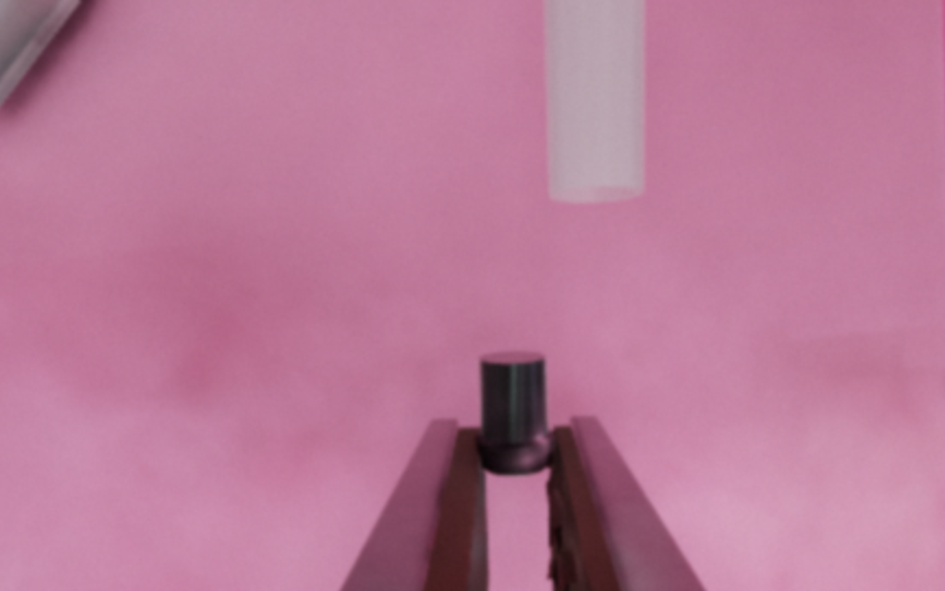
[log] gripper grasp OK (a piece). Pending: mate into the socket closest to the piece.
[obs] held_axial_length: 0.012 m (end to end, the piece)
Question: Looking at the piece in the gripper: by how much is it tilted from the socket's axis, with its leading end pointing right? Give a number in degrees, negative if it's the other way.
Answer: 1

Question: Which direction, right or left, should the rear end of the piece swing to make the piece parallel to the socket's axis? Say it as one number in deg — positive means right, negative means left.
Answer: 1

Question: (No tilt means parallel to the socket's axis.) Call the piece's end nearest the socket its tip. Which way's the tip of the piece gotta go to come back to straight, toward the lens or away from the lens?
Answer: Away

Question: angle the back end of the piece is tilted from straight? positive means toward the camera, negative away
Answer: -6°

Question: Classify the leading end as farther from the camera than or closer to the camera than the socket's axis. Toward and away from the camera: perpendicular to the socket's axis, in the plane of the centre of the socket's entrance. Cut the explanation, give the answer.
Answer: Closer

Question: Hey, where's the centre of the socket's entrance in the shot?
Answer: (596, 194)

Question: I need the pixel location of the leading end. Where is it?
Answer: (512, 357)

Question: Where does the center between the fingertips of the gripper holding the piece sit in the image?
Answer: (515, 504)

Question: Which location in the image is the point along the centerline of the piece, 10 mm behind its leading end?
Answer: (515, 448)

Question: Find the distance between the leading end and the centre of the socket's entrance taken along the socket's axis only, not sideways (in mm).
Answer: 16 mm

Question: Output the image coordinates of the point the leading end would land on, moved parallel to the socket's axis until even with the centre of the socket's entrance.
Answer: (505, 194)
